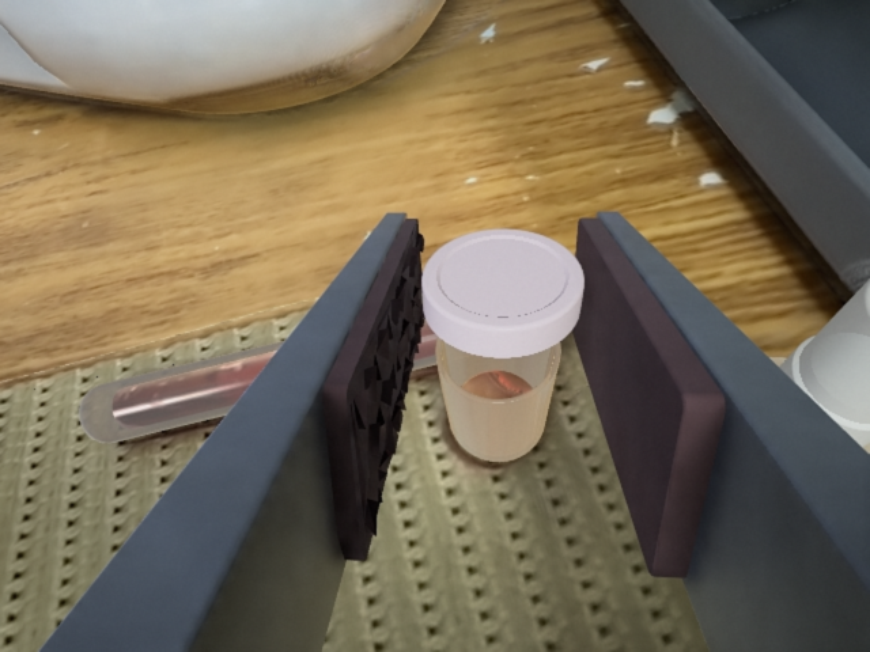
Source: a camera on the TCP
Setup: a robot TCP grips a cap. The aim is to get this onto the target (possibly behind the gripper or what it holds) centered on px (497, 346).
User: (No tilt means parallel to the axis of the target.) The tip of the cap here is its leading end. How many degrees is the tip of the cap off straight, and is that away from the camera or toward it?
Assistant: 14°, toward the camera
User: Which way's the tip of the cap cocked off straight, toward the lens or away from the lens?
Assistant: Toward
